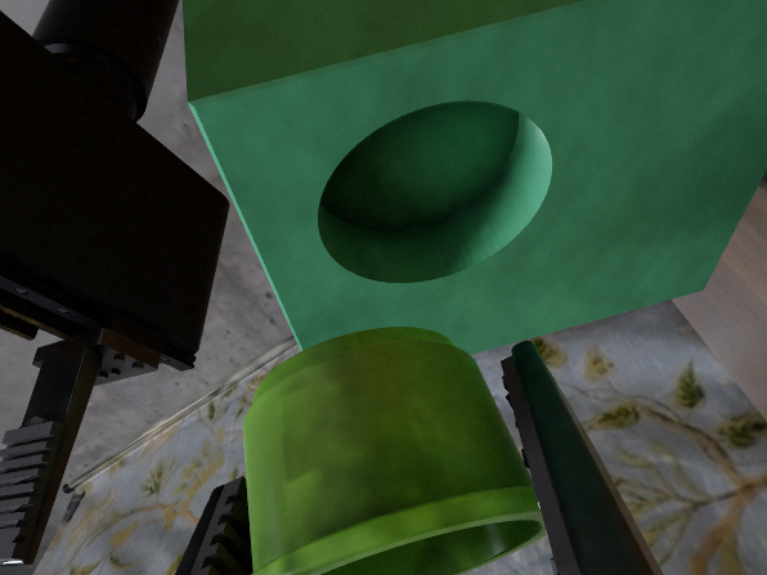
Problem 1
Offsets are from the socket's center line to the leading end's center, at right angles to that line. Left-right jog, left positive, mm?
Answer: -24.4 mm
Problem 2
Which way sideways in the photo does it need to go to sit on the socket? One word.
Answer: right
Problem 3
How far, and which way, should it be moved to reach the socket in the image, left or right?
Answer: 24.4 mm right
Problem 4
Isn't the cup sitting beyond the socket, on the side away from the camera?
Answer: Yes
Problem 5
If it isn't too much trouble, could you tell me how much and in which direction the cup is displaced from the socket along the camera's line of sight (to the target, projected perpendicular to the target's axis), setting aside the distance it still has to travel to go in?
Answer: 8.7 mm away from the camera
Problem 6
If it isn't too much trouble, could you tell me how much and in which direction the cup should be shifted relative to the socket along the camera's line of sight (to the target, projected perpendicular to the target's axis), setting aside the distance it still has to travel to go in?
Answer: 8.7 mm toward the camera
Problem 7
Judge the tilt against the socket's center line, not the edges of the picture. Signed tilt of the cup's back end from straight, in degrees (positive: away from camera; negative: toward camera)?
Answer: +4.0°
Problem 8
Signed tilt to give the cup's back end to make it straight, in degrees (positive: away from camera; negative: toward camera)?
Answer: -4.0°
